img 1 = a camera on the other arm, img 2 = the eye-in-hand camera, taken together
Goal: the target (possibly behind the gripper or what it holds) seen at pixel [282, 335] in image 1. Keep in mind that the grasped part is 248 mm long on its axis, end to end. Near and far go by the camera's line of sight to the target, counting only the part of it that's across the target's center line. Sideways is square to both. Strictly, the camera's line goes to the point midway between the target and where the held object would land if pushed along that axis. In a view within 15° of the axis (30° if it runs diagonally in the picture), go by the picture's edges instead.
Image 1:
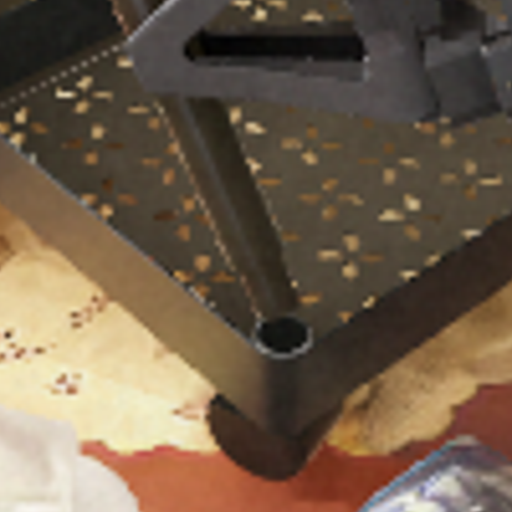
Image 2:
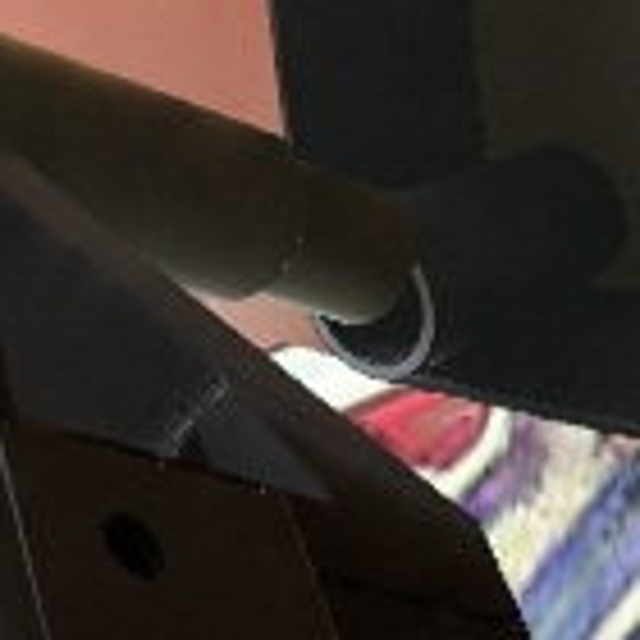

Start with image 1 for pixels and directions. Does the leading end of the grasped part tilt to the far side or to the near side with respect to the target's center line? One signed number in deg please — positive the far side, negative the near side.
-19
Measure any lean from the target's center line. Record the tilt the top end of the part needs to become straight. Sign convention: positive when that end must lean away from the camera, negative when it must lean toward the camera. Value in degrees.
-19°
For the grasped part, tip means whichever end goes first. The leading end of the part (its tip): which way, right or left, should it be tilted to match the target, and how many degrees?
Left, 22°
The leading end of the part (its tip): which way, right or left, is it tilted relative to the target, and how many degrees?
Right, 22°
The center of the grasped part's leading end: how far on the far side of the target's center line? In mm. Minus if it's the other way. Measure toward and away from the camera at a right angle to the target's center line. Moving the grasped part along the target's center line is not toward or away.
7.0
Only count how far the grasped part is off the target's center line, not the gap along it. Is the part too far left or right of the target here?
left
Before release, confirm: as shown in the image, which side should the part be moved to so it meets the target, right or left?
Right
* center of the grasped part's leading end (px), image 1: (280, 308)
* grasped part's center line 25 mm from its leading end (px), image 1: (247, 233)
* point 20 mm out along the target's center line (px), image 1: (283, 285)
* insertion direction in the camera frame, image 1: [-0.02, 0.67, 0.74]
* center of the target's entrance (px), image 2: (366, 297)
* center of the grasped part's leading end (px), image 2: (367, 257)
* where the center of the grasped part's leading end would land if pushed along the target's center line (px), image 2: (391, 247)
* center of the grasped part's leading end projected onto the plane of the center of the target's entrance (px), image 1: (279, 317)
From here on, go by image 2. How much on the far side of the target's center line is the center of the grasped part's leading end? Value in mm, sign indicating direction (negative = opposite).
-6.1
